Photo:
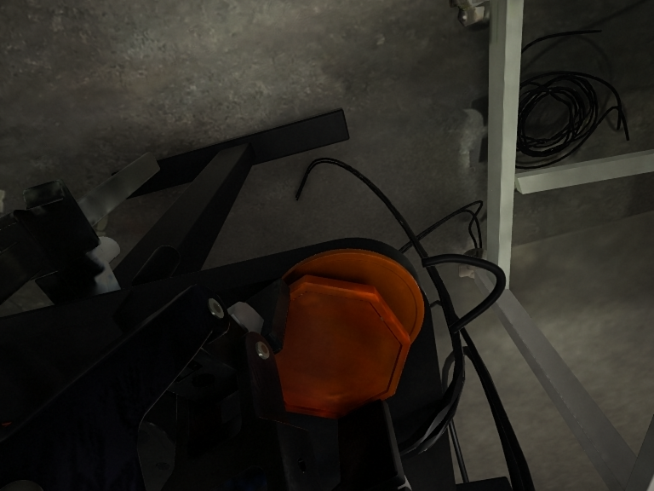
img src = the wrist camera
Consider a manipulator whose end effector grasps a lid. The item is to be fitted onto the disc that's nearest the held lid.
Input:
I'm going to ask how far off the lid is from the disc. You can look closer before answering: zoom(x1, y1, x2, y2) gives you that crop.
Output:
zoom(200, 110, 520, 430)
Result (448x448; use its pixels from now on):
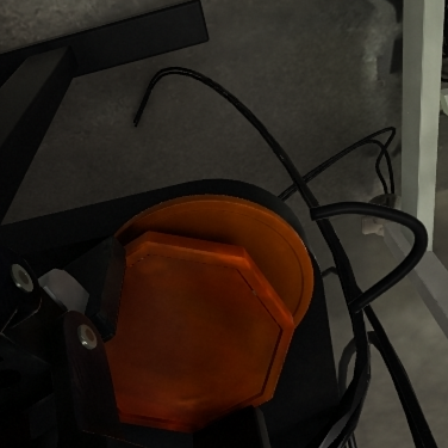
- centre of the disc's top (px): [203, 294]
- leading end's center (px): [176, 331]
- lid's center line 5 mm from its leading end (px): [175, 343]
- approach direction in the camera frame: [-0.02, -0.50, 0.87]
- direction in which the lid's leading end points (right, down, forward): [0.03, -0.39, 0.92]
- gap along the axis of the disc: 8.4 mm
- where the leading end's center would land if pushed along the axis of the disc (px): [175, 311]
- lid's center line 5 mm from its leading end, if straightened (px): [176, 344]
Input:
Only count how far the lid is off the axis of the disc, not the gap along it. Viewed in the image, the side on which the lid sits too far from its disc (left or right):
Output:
Left
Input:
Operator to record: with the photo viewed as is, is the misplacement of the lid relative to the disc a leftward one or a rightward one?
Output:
Leftward
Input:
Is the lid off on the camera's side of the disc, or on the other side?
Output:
the other side
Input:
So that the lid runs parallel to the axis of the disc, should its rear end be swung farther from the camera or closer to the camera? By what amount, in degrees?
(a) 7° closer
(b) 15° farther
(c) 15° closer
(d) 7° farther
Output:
d
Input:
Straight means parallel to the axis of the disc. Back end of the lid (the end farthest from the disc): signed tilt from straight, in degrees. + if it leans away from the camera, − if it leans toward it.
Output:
-7°
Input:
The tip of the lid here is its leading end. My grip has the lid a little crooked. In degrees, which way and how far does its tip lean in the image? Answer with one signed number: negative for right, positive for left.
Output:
-3°
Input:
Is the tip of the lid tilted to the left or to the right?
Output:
The tip is tilted to the right.
